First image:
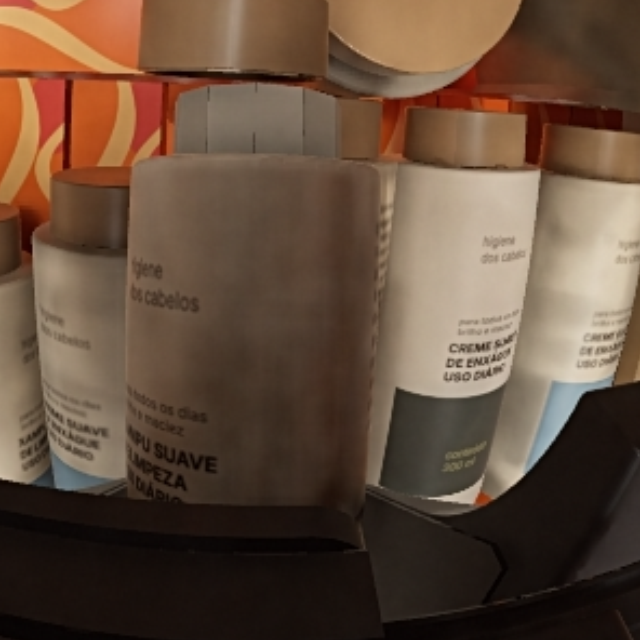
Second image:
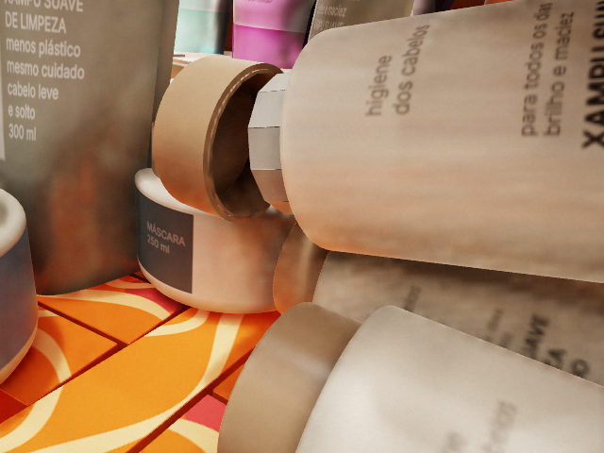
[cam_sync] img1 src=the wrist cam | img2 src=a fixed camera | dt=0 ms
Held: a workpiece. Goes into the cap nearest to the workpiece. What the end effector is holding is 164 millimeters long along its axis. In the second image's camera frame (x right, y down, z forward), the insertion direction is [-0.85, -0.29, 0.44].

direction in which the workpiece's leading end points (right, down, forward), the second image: [-0.85, -0.08, 0.52]
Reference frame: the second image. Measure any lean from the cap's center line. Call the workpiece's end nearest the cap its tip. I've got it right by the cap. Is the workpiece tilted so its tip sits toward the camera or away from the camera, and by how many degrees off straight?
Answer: Tip away from the camera, 4°
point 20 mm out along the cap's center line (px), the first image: (228, 159)
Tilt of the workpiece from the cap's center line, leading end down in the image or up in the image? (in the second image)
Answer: down
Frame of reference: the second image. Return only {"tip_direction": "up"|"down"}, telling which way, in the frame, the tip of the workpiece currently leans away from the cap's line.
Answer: {"tip_direction": "down"}
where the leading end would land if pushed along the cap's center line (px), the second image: (272, 140)
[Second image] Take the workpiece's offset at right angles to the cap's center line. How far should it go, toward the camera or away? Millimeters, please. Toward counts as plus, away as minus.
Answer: +5.7 mm
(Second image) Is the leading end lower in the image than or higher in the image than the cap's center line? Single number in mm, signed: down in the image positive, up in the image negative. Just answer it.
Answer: -2.8
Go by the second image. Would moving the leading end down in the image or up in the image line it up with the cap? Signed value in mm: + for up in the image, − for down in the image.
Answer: -2.8
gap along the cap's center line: 6.3 mm
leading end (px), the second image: (289, 144)
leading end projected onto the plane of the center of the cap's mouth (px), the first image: (258, 77)
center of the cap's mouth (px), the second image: (259, 147)
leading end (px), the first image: (257, 104)
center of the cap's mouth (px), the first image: (232, 76)
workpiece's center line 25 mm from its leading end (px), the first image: (254, 208)
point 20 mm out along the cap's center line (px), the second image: (320, 163)
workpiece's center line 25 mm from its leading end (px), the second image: (369, 143)
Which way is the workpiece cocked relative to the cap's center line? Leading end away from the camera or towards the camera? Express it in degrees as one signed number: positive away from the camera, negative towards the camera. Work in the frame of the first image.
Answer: 13
